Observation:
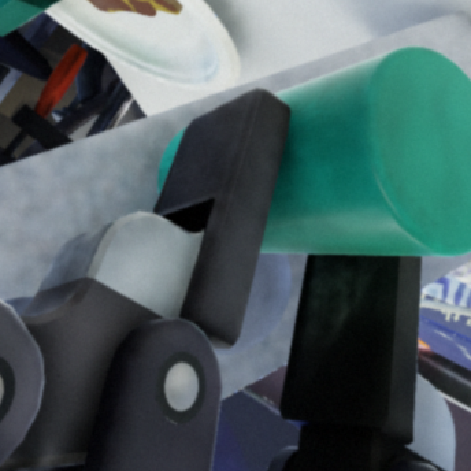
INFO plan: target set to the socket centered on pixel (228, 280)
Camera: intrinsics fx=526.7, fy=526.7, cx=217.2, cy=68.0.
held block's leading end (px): (213, 184)
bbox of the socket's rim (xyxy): [161, 210, 290, 354]
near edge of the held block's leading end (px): (157, 166)
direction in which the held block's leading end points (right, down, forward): [-0.54, 0.26, 0.80]
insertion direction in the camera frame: [-0.27, 0.23, 0.93]
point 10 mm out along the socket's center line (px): (241, 287)
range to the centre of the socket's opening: 13.3 cm
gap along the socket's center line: 6.5 mm
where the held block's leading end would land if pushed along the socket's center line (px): (206, 184)
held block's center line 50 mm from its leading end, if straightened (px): (308, 175)

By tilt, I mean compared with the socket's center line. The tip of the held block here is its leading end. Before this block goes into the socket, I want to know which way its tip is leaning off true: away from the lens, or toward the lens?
Toward the lens

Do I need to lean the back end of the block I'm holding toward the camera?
Yes.

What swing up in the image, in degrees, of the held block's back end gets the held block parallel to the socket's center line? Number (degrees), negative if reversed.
-7

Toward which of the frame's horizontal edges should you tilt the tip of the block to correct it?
Toward the top edge

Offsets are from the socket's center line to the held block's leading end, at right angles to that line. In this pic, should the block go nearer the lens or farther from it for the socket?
Farther
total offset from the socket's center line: 22.6 mm
